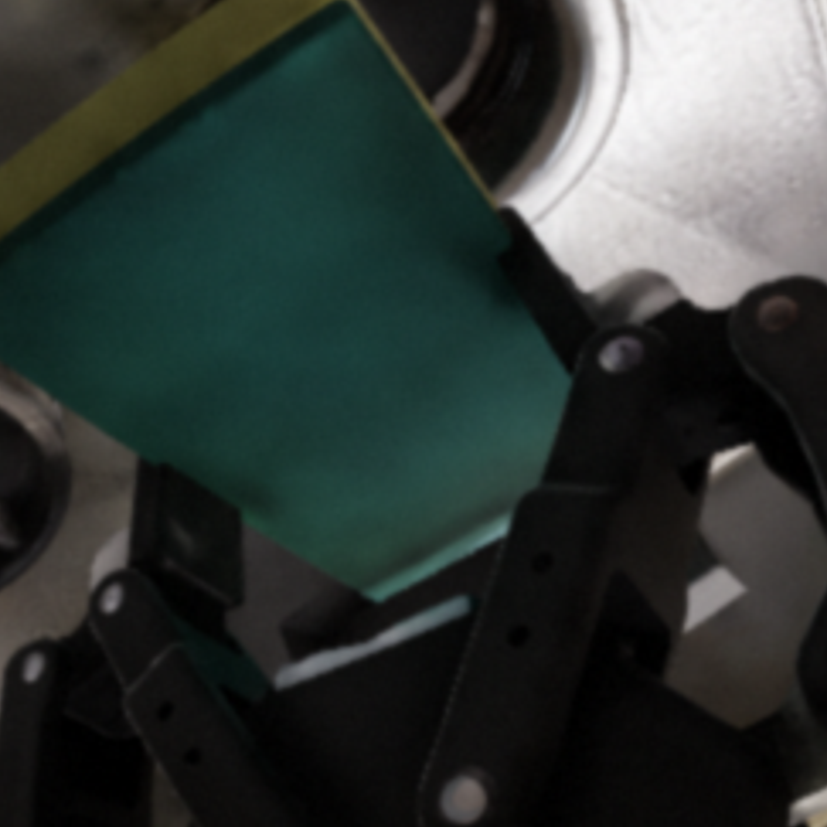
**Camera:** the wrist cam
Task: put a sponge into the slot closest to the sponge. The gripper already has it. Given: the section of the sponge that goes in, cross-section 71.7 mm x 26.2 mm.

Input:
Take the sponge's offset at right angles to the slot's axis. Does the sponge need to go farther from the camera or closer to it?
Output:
Farther from the camera, by 11.1 mm.

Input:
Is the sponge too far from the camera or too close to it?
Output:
Too close to the camera, by 11.1 mm.

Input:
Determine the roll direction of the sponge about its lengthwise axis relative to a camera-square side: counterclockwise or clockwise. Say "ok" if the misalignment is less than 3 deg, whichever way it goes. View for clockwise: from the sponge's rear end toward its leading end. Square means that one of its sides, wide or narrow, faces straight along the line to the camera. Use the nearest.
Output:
clockwise

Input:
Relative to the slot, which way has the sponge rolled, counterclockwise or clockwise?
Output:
clockwise

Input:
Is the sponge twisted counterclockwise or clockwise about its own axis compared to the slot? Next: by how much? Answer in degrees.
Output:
clockwise, 4 deg

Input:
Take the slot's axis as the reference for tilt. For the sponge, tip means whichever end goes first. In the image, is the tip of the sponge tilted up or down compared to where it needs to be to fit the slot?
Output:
down
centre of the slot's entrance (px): (406, 594)
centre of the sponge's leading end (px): (493, 487)
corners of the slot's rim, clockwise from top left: (276, 622), (505, 466), (556, 557), (311, 713)
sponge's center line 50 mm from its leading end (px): (386, 384)
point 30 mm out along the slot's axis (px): (336, 565)
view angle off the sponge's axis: 34 deg
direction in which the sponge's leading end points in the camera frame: [0.45, 0.52, 0.73]
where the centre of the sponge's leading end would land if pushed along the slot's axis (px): (504, 495)
